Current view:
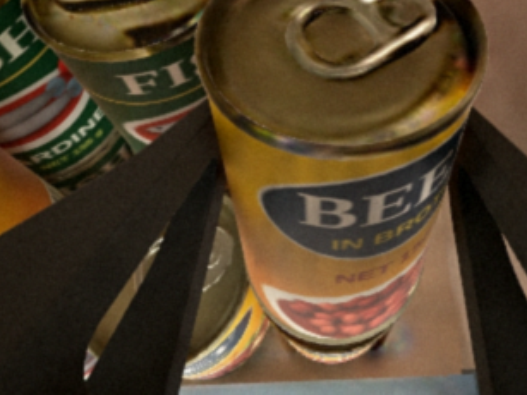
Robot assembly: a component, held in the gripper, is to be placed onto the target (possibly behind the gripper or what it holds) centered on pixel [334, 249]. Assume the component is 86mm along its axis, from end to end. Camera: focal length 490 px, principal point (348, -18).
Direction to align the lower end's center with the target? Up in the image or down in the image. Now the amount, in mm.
Down, 0.1 mm

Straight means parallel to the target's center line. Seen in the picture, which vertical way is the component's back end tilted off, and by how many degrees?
Up, 12°

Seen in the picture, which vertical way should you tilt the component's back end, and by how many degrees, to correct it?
Down, 12°

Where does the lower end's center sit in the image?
(335, 237)

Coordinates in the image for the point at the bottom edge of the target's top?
(332, 354)

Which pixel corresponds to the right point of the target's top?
(418, 249)

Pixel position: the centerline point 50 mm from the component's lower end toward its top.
(338, 138)

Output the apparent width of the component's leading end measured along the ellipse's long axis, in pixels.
189 px

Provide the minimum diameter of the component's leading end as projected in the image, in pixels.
180 px

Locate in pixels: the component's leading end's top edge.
(336, 156)

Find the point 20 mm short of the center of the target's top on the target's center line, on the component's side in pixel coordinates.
(334, 233)

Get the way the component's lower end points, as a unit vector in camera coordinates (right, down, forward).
[-0.03, 0.78, 0.62]

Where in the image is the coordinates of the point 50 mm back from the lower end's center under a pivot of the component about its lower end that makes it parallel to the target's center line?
(337, 182)

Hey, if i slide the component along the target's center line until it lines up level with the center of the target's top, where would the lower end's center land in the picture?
(334, 248)
